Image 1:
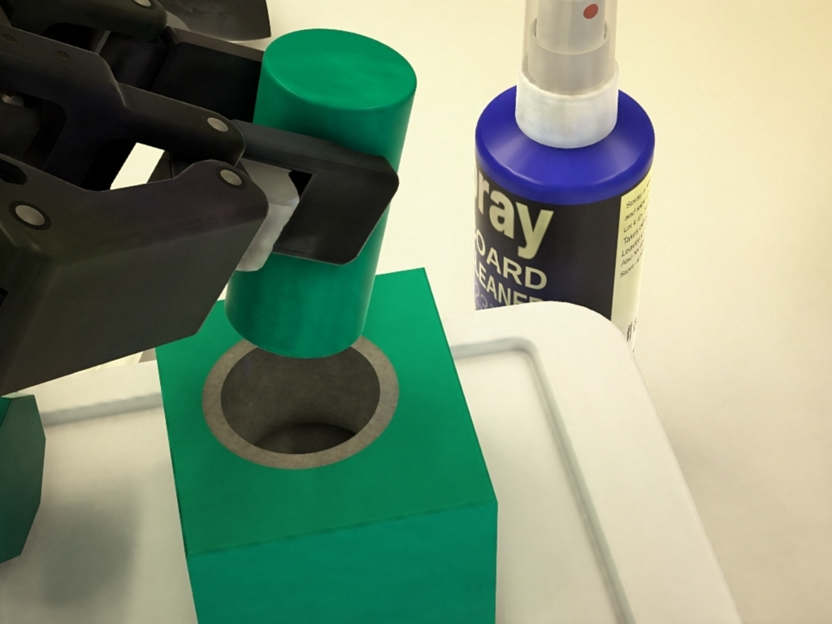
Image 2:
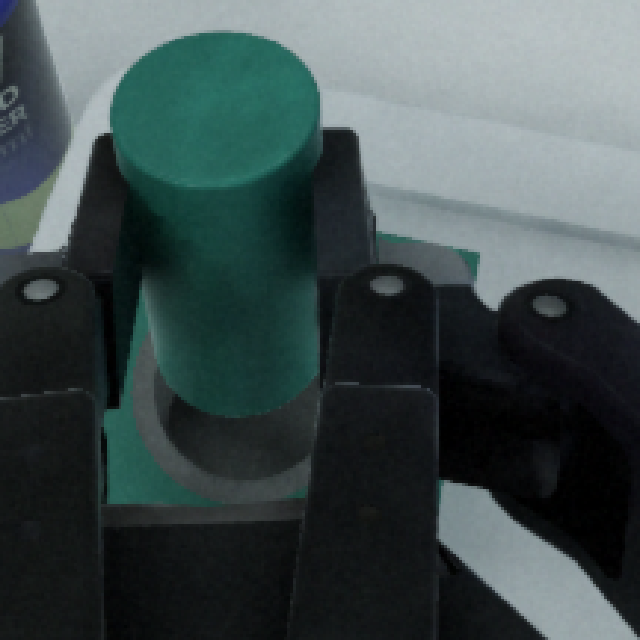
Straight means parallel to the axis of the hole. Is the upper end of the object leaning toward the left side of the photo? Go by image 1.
No

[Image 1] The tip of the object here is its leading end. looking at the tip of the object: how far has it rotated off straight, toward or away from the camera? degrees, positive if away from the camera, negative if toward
-6°
